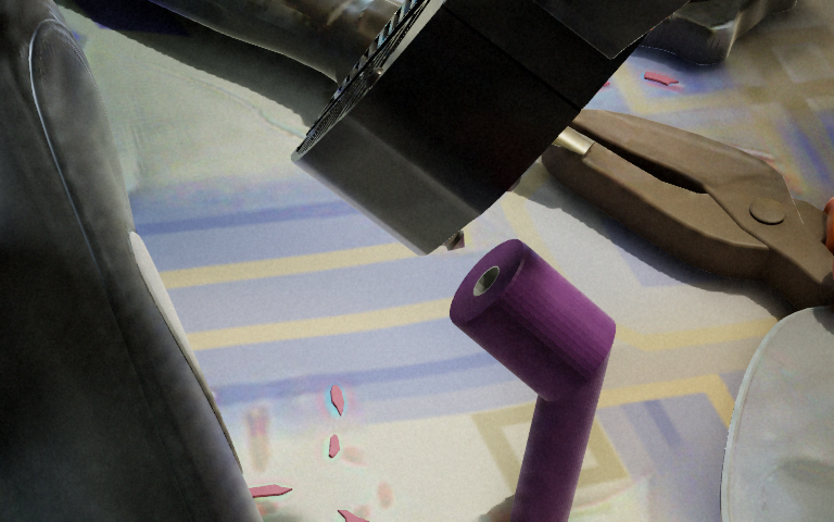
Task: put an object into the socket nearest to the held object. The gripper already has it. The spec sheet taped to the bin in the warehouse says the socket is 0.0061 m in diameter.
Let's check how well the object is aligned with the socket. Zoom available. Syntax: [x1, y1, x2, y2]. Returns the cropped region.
[430, 220, 540, 330]
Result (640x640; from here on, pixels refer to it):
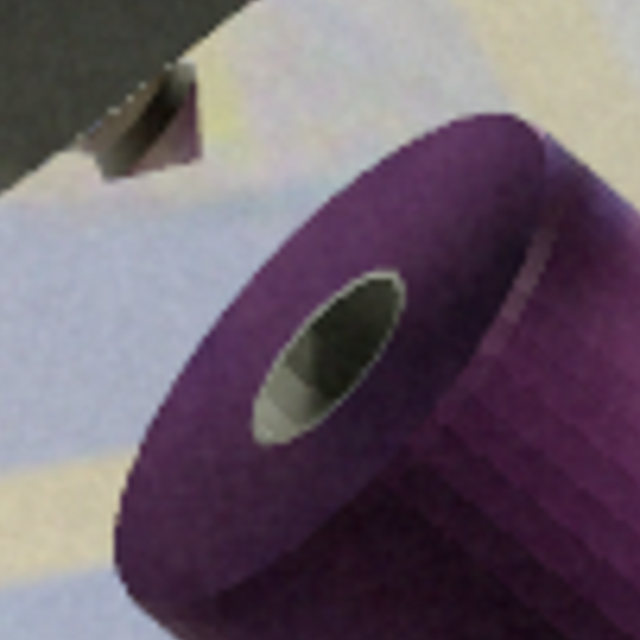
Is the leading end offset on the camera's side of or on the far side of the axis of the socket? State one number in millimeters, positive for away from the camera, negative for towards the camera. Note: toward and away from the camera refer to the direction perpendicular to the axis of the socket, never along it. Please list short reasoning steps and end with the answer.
Leading end at (201, 161), socket at (328, 357)
Gap along the axis ≈ 8.1 mm
Pushed straight in, it lands at (391, 322)
Its miss has a component of 25.7 px towards the camera
Scale that way ≈ 12.06 px/mm
Offset = 25.7 / 12.06 = 2.1 mm
=> -2.1
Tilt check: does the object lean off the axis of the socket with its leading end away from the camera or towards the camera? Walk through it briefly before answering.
If it were straight, the object would be seen about 69° from end-on
It's seen about 77° from end-on
Its rear end leans 77 - 69 = 8° away from the camera, so its leading end points towards the camera
=> Towards
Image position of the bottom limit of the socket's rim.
(263, 434)
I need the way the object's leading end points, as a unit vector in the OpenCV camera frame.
[0.78, 0.59, 0.22]
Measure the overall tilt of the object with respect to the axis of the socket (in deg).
8°
